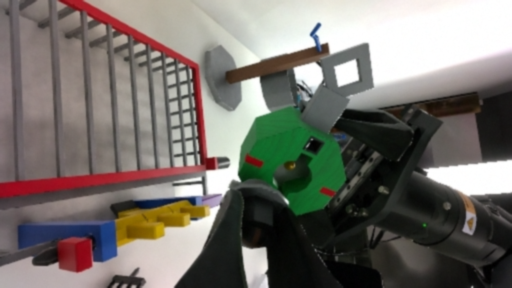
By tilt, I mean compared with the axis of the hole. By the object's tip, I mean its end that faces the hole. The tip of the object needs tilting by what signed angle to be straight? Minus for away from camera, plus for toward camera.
-10°
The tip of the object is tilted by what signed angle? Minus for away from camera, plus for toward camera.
+10°
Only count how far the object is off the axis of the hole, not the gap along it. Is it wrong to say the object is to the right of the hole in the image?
Yes
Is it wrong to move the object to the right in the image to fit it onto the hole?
No
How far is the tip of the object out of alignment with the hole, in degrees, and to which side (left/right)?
5 degrees, right
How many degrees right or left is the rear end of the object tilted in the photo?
5° left.
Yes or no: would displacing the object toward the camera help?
Yes
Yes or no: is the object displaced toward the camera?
No
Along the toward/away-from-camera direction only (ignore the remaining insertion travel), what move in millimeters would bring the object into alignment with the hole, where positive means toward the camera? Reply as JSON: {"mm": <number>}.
{"mm": 2.8}
